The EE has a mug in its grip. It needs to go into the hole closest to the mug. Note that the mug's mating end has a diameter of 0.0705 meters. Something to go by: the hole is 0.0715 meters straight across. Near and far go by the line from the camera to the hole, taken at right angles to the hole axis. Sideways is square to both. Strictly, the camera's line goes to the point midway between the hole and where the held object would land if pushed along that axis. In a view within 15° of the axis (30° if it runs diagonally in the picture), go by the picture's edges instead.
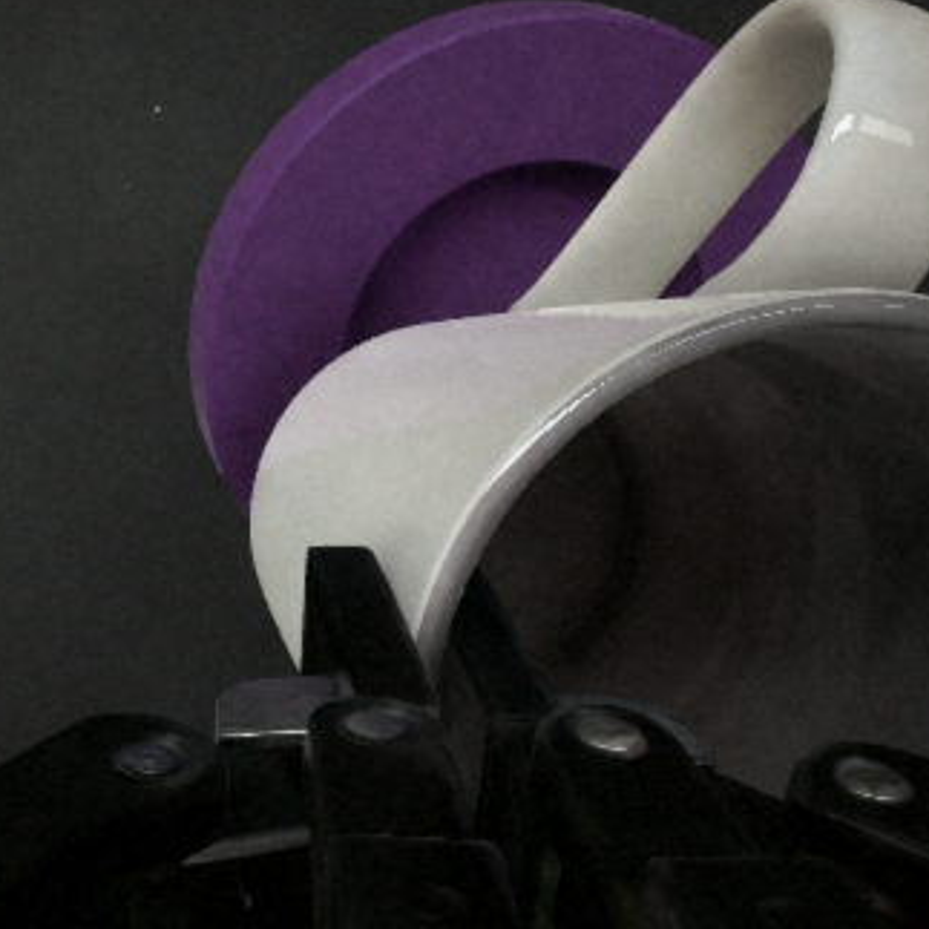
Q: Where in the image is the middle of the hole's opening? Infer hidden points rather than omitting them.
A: (525, 344)
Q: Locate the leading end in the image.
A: (444, 517)
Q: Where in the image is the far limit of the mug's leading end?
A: (583, 646)
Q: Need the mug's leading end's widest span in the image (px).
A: 395 px
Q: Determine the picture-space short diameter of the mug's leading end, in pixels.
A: 380 px
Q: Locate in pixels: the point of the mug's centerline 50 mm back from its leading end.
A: (545, 574)
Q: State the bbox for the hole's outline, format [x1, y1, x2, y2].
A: [343, 159, 704, 513]
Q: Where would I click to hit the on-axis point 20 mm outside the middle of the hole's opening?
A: (572, 385)
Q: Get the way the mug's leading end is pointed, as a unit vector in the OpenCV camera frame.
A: [-0.04, -0.10, 0.99]
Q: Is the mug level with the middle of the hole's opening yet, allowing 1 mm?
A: No
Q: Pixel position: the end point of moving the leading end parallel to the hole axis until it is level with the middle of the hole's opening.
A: (389, 450)
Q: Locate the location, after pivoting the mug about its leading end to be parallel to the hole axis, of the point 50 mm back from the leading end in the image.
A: (570, 672)
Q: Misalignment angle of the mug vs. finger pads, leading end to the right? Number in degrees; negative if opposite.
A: -4
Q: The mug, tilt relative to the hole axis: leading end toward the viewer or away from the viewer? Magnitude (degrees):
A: Away, 17°
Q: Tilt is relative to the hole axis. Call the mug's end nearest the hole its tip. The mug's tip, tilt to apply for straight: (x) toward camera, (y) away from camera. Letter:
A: x
